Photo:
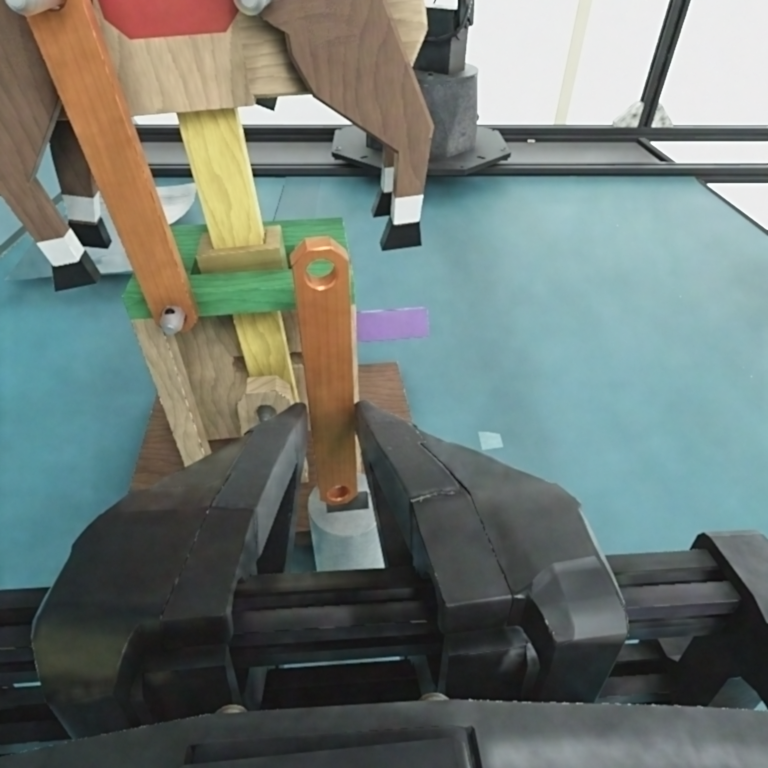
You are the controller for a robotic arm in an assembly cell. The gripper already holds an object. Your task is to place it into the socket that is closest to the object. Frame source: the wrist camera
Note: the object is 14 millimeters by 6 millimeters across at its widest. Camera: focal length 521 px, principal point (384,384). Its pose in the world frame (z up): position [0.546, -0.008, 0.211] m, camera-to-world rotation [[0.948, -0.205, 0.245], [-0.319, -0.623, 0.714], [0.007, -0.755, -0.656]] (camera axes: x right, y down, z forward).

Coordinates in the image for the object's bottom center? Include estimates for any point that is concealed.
(338,497)
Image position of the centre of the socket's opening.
(346,501)
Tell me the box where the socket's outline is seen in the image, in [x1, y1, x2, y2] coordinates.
[324, 490, 369, 513]
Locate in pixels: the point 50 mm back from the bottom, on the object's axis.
(330,402)
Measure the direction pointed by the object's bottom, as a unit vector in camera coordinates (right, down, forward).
[-0.01, 0.74, 0.67]
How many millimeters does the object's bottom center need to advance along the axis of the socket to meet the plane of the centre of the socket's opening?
3 mm
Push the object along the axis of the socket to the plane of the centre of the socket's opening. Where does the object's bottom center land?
(338,503)
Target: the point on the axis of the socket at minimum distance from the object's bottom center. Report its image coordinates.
(346,496)
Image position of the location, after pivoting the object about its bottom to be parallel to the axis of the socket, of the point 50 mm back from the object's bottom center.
(330,400)
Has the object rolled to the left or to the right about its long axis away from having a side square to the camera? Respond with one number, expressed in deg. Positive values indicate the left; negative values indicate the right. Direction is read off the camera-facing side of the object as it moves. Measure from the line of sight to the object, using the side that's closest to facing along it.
-4
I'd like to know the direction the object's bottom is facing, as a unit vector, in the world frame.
[0.00, 0.02, -1.00]
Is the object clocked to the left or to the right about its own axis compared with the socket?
Right
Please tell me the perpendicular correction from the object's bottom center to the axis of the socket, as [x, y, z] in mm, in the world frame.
[3.0, -0.4, 0.0]
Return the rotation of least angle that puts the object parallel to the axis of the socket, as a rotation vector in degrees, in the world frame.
[-1, 0, 0]
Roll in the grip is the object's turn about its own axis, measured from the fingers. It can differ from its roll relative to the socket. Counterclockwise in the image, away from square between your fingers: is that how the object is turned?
Yes
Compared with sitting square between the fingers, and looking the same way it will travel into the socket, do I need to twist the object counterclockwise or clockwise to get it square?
clockwise
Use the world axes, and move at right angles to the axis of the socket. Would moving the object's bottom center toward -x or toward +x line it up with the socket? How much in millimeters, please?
+x, 3 mm
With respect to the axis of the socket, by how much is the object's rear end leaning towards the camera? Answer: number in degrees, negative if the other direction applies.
1
